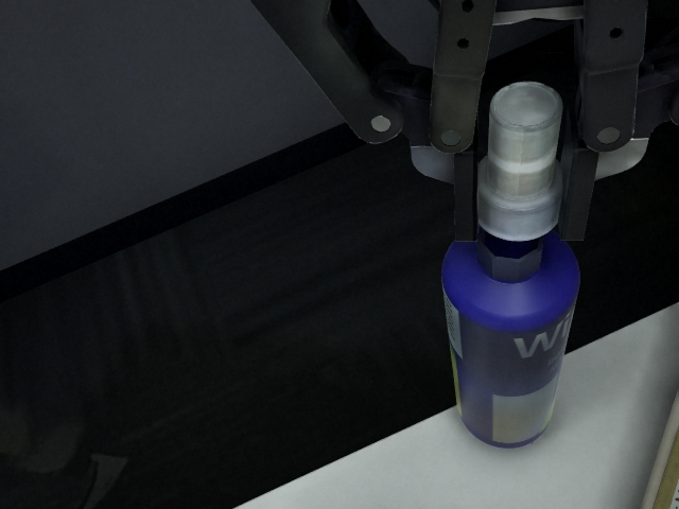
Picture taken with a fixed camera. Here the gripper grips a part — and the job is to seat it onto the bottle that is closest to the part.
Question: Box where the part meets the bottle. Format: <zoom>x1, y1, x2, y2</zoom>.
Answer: <zoom>410, 10, 670, 270</zoom>
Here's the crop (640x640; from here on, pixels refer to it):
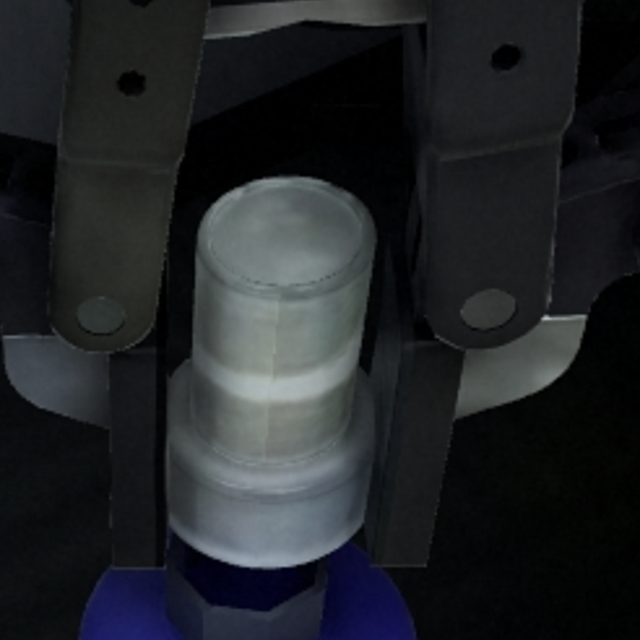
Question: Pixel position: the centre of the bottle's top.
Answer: [248, 554]
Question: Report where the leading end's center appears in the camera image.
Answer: [261, 482]
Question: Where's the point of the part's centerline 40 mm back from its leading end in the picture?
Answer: [282, 265]
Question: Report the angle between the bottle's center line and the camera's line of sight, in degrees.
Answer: 37°
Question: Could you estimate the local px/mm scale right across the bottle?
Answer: 7.3
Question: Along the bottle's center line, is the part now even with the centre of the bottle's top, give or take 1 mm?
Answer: no
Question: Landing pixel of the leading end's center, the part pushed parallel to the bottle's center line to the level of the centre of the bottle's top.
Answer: [258, 539]
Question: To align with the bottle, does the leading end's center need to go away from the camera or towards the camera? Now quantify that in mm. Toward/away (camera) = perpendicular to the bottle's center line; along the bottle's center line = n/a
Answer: towards, 2.7 mm
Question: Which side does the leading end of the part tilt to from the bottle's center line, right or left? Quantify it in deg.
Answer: left, 1°
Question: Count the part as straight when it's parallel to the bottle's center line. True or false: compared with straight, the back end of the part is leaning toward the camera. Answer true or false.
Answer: true
